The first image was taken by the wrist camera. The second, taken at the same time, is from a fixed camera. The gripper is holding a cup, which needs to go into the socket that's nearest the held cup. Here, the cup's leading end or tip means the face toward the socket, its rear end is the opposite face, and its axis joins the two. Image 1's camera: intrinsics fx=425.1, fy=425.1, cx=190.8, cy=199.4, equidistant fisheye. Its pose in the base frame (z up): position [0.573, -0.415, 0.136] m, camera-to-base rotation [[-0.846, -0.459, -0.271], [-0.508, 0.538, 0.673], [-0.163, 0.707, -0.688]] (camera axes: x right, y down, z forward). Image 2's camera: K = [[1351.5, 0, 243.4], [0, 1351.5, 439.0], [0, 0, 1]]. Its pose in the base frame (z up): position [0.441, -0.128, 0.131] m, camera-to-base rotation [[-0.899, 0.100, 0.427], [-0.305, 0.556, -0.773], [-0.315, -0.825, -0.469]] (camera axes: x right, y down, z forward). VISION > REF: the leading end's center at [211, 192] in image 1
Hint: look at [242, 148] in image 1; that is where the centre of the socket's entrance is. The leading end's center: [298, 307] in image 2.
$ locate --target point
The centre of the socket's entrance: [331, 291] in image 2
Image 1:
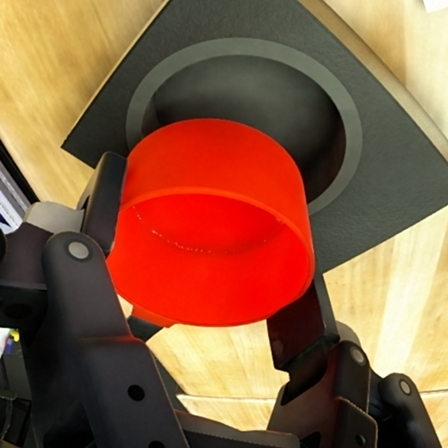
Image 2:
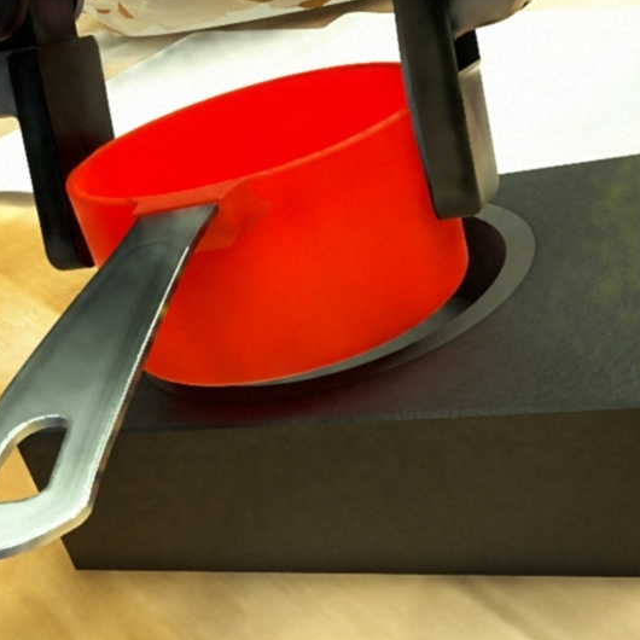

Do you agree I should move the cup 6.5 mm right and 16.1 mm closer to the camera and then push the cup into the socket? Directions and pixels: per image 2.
Not yet. That move goes the wrong way. Tilt the cup's rear end 2.4° left and 2.7° closer to the camera, pivoting on its leading end. Shift the cup 6.5 mm right and 16.1 mm farther from the camera. Then slide it straight in.
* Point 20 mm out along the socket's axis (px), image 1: [237, 192]
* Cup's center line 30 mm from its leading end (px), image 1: [202, 264]
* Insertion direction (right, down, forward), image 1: [0.16, -0.71, 0.69]
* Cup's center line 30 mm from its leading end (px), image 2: [251, 142]
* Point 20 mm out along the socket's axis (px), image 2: [299, 192]
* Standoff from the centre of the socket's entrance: 5.9 mm
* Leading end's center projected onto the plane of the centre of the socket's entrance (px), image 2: [308, 337]
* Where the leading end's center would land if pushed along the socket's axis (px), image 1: [213, 180]
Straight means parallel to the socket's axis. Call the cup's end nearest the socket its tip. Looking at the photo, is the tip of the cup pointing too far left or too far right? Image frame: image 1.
It's pointing too far left.
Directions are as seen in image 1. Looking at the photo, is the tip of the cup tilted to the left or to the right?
To the left.
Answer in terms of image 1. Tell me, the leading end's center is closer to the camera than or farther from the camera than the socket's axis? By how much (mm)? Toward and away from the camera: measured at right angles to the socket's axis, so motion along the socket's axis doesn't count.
Farther, 15.6 mm
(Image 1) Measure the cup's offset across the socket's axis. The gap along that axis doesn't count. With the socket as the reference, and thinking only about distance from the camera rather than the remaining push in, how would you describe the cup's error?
Further from the camera than the target
